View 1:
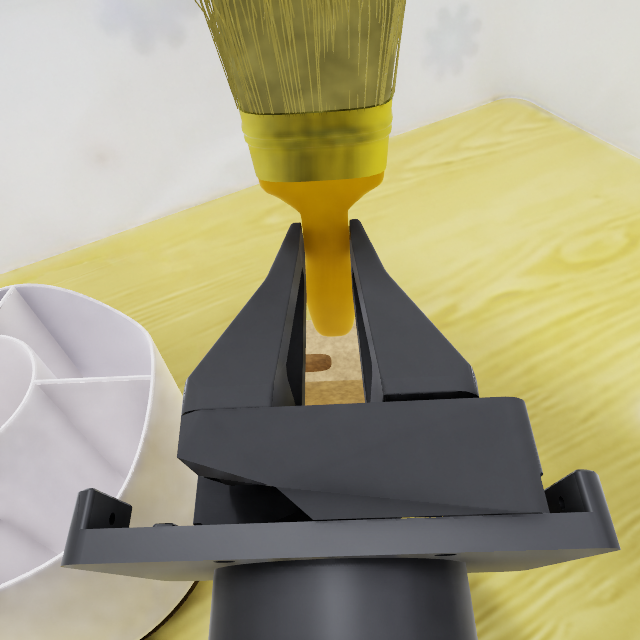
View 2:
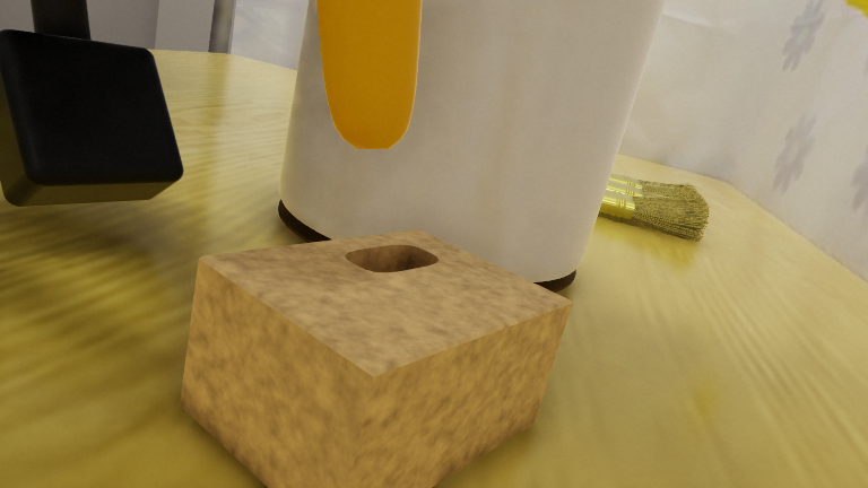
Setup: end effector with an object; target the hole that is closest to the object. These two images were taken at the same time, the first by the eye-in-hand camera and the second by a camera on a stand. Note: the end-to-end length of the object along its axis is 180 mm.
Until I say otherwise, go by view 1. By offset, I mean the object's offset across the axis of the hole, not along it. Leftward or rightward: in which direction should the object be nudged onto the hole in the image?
Leftward
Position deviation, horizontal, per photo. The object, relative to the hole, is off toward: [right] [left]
Right
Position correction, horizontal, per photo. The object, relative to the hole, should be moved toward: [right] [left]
Left
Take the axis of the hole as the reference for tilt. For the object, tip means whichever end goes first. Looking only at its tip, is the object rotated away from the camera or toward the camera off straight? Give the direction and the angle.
Away from the camera, 16°
